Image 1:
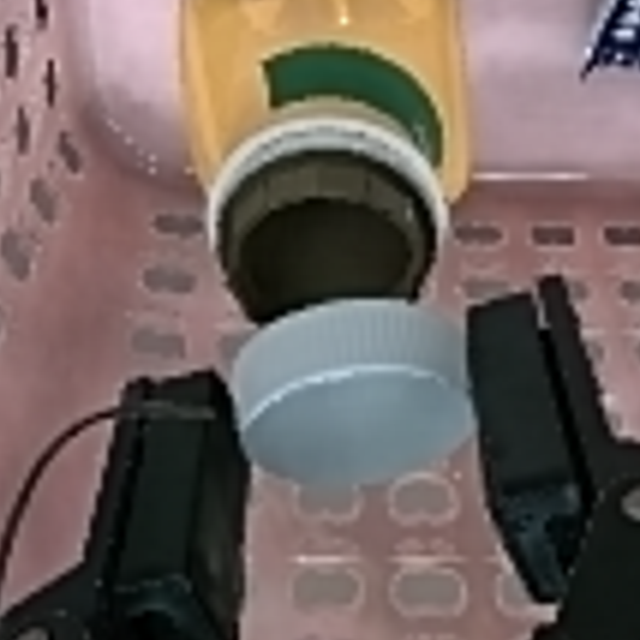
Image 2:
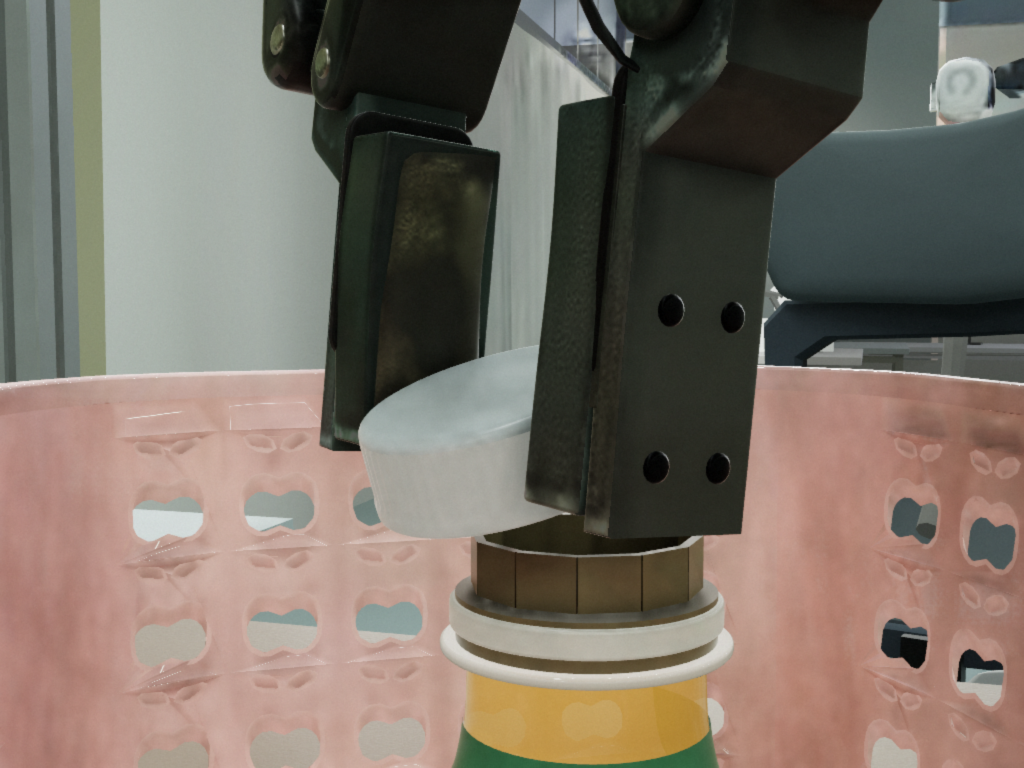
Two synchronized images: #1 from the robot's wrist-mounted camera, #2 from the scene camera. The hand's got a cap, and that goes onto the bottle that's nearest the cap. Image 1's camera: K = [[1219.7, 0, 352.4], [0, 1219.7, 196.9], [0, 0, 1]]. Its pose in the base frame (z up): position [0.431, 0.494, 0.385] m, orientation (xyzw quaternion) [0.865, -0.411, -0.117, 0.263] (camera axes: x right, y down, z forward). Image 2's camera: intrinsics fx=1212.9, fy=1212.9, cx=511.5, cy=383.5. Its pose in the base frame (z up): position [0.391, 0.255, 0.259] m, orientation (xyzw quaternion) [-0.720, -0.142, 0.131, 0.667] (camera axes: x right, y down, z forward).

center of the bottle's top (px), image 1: (326, 273)
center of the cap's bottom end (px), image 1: (350, 365)
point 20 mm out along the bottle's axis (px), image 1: (325, 352)
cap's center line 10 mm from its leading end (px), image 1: (357, 419)
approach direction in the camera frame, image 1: [-0.01, -0.55, 0.83]
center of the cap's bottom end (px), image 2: (515, 474)
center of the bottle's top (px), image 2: (585, 532)
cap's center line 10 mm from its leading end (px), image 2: (496, 407)
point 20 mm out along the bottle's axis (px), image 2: (586, 393)
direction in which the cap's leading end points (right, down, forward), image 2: [0.26, 0.93, 0.26]
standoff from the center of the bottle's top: 9.4 mm
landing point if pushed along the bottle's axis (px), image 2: (515, 542)
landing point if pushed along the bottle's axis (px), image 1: (349, 328)
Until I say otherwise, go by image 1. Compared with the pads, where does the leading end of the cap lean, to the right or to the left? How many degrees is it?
1° right
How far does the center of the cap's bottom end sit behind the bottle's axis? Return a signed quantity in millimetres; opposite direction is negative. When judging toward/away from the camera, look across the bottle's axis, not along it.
11.8
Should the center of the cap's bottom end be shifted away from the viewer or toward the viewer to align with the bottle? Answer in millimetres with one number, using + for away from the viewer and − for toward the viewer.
-11.8
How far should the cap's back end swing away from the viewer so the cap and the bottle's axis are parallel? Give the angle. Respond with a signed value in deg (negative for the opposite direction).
-18
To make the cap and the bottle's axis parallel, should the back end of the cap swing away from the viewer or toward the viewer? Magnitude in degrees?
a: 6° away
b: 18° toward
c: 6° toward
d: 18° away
b
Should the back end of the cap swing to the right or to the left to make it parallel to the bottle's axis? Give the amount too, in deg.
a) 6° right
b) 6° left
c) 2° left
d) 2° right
b
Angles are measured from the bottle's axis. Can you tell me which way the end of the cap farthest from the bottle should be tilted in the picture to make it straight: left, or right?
Left
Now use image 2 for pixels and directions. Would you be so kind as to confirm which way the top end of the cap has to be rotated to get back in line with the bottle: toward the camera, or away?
Away
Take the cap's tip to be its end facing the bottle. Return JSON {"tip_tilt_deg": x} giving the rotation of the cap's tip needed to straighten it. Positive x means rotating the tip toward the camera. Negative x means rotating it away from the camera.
{"tip_tilt_deg": 12}
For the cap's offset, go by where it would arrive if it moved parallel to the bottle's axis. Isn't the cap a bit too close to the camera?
Yes
